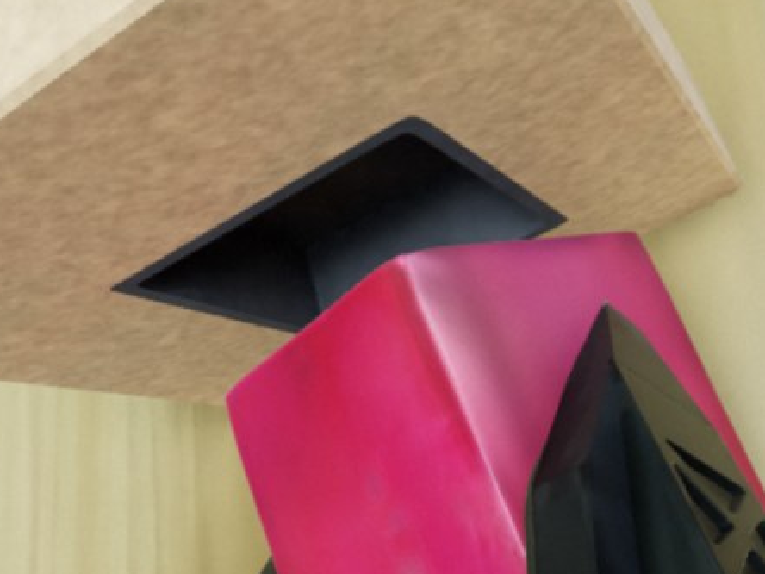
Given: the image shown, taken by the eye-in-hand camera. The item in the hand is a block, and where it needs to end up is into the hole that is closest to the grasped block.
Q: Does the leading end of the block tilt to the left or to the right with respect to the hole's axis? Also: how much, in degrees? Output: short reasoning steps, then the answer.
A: Leading end at (429, 310)
20 mm back along its center line: (491, 464)
If it were straight, that would be at (478, 467)
The difference has a component of 13.4 px to the right
At about 8.6 px/mm, that's 13.4 / 8.6 = 1.6 mm
Its back end leans asin(1.6 / 20) = 5° that way, so its leading end points to the left
=> 5° left

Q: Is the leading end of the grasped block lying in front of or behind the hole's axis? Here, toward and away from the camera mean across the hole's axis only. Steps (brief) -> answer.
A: Leading end at (429, 310), hole at (360, 252)
Gap along the axis ≈ 11.6 mm
Pushed straight in, it lands at (403, 228)
Its miss has a component of 10.0 px toward the viewer
Scale that way ≈ 3.15 px/mm
Offset = 10.0 / 3.15 = 3.2 mm
=> In front

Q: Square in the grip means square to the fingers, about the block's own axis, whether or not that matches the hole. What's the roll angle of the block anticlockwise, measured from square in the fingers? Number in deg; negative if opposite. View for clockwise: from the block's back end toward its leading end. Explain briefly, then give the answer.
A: Across its leading end, its midline runs from (344, 371) to (536, 234)
Square in the fingers, that would run from (330, 373) to (550, 234)
So it's rolled about 7° anticlockwise
=> +7

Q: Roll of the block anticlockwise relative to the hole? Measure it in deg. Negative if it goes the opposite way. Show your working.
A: Across its leading end, its midline runs from (344, 371) to (536, 234)
Matched to the hole, that would run from (306, 375) to (568, 237)
So it's rolled about 22° anticlockwise
=> +22

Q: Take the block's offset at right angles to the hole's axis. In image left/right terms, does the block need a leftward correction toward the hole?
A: Yes

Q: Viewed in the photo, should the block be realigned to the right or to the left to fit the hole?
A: Left

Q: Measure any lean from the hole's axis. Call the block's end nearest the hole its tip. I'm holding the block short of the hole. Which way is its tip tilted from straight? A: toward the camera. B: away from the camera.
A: A

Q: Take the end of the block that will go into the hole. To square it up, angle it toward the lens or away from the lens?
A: Away from the lens

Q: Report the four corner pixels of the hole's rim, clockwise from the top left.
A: (134, 285), (410, 127), (551, 223), (327, 333)

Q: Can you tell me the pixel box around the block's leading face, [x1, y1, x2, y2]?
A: [217, 227, 639, 395]

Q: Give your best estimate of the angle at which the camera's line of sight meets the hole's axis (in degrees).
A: 66

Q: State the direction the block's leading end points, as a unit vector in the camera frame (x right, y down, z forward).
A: [-0.36, -0.89, 0.27]
